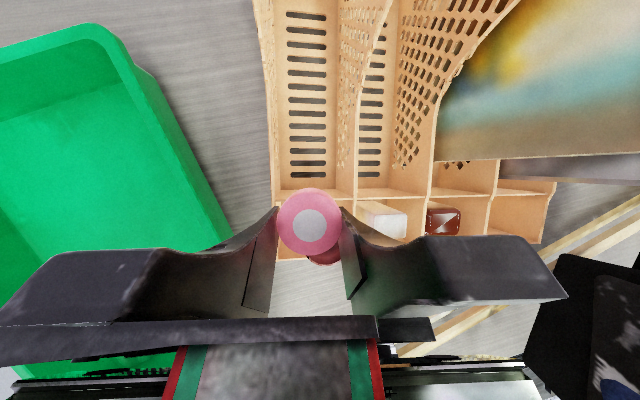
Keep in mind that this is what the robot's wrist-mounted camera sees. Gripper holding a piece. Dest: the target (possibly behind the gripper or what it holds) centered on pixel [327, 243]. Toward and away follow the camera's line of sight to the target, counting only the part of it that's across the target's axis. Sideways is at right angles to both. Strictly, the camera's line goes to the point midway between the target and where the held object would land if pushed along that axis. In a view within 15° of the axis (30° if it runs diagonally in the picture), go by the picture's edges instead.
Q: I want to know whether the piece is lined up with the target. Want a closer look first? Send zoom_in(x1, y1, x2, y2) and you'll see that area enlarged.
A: zoom_in(220, 90, 390, 260)
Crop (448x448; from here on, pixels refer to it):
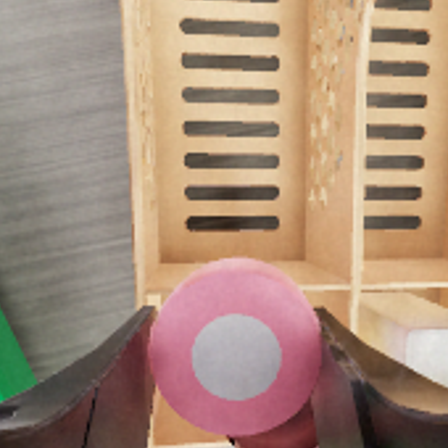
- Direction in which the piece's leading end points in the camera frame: [-0.03, -0.16, 0.99]
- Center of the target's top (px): x=282, y=404
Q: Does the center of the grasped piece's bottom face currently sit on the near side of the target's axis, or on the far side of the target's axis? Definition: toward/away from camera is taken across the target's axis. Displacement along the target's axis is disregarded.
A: Near side
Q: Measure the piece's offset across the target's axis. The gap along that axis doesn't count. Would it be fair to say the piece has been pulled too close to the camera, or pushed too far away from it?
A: pulled
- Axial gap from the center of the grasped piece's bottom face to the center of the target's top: 6.8 mm
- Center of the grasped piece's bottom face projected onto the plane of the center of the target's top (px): x=236, y=327
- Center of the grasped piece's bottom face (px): x=238, y=332
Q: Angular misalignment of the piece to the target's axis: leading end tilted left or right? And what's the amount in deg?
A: Right, 5.8 degrees
